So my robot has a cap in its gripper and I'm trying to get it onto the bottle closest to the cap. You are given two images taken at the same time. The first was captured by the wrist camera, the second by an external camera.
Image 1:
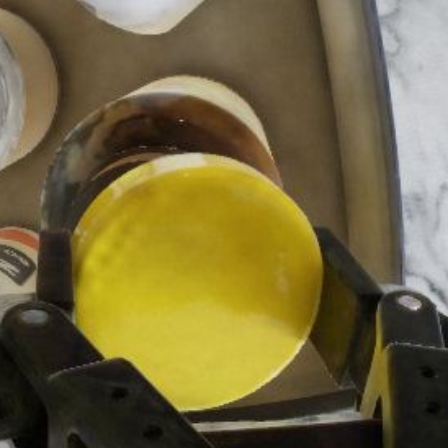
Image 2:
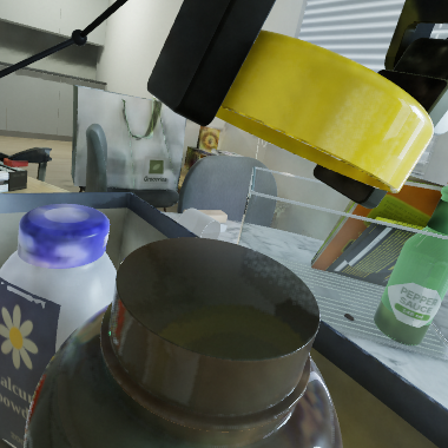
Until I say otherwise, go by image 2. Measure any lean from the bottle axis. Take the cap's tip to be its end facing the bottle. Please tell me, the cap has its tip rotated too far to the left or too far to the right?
Too far to the left.
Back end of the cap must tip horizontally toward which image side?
Left
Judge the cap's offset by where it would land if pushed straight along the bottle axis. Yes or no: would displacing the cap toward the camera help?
Yes
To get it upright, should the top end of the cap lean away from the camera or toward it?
toward
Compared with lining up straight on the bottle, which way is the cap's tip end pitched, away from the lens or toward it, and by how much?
Toward the lens, 7.1°
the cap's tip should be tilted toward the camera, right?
no
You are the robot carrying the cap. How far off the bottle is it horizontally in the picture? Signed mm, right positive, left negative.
+6 mm
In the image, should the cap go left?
Yes
